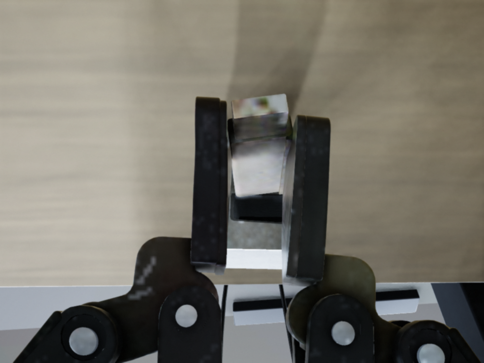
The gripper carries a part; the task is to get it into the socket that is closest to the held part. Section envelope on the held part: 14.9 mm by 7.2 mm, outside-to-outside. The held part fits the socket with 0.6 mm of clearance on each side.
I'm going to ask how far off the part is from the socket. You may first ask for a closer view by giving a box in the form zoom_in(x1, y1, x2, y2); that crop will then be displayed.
zoom_in(190, 60, 350, 220)
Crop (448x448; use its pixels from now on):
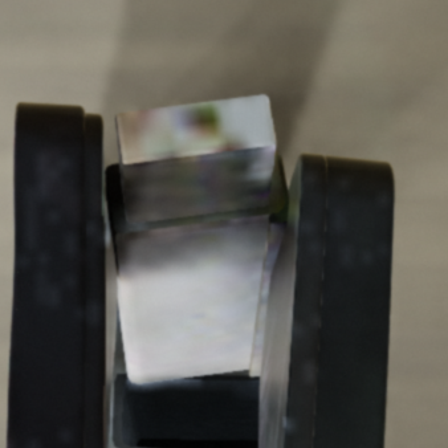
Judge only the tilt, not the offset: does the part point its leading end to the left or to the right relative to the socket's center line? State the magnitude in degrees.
1.4 deg left
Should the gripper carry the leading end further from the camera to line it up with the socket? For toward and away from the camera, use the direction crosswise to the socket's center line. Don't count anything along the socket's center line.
no
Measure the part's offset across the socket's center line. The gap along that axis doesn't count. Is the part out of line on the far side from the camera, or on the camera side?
On the far side from the camera, 6 mm.
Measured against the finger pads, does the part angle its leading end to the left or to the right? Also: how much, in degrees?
2.0 deg right
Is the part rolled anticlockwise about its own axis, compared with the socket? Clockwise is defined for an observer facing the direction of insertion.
yes
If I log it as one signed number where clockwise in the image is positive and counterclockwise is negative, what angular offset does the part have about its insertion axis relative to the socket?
-9.1°
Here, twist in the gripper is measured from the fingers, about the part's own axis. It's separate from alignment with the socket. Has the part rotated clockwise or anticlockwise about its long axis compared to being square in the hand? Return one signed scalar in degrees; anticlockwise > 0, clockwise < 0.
9.4
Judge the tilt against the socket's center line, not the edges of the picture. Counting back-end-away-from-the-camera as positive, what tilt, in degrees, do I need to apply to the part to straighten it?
-1.8 degrees
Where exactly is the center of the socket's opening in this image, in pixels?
[196, 416]
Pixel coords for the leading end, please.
[194, 353]
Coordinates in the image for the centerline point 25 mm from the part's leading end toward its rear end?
[195, 268]
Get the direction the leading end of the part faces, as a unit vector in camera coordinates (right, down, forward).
[0.02, 0.32, 0.95]
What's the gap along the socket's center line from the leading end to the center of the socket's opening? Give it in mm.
Can't tell exactly from nearly end-on: probably 0 to 10 mm. A side view would help.
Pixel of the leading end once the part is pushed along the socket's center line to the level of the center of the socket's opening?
[194, 361]
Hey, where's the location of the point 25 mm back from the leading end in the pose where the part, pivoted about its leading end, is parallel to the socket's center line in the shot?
[189, 276]
